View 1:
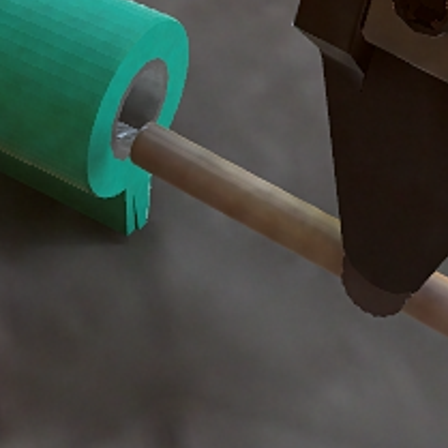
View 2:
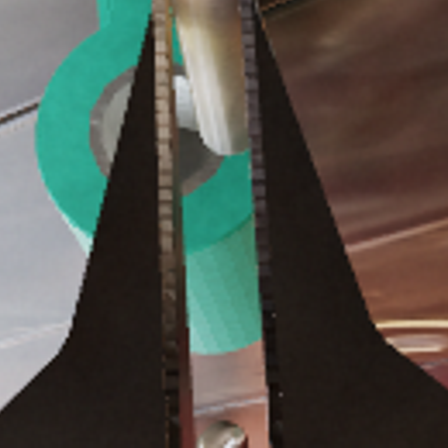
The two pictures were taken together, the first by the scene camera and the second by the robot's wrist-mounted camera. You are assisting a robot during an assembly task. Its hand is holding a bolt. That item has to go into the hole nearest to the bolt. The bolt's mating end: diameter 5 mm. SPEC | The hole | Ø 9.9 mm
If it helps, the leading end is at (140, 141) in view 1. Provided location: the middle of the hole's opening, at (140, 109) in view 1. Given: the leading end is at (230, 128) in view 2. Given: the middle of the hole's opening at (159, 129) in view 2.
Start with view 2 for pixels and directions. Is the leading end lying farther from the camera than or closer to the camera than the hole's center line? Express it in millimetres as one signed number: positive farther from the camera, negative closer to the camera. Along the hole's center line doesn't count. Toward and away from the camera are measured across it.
-3
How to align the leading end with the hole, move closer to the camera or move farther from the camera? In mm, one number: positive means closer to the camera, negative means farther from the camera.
-3
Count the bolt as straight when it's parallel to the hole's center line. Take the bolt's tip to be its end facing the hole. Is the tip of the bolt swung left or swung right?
It's swung left.
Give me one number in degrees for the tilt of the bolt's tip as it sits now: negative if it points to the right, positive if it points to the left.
+2.4°
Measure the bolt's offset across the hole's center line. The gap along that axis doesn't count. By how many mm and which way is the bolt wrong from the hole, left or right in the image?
6 mm right
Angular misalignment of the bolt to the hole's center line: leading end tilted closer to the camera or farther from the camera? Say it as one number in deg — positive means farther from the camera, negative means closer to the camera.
-2.8
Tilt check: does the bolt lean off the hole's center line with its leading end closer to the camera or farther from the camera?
closer
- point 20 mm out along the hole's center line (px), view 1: (305, 183)
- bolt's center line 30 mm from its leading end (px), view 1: (404, 283)
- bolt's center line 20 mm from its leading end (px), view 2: (211, 27)
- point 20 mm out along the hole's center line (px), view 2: (125, 47)
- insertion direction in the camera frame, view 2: [0.19, 0.41, 0.89]
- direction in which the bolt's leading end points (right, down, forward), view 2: [0.16, 0.47, 0.87]
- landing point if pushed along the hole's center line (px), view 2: (234, 142)
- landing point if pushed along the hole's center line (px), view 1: (110, 127)
